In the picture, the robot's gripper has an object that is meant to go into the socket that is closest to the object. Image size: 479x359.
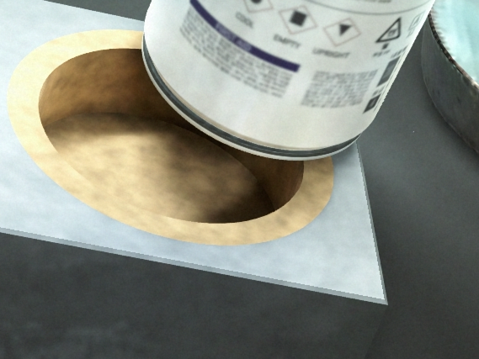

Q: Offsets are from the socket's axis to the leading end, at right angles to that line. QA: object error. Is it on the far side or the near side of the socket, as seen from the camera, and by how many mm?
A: Far side, 30.1 mm

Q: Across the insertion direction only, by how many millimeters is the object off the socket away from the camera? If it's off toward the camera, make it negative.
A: +30.1 mm

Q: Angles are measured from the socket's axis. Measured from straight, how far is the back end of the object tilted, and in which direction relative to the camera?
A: 4°, toward the camera

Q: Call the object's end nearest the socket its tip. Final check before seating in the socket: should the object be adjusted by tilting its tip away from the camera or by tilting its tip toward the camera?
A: It should be adjusted by tilting its tip 4° toward the camera.

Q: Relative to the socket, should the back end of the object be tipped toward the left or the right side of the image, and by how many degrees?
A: Toward the left side, 3 degrees

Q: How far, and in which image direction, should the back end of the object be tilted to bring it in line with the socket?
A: 3° to the left

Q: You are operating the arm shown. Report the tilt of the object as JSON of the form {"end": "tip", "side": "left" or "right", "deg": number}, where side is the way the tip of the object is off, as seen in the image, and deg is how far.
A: {"end": "tip", "side": "left", "deg": 3}

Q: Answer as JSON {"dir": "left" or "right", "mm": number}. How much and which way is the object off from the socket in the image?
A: {"dir": "right", "mm": 13.8}
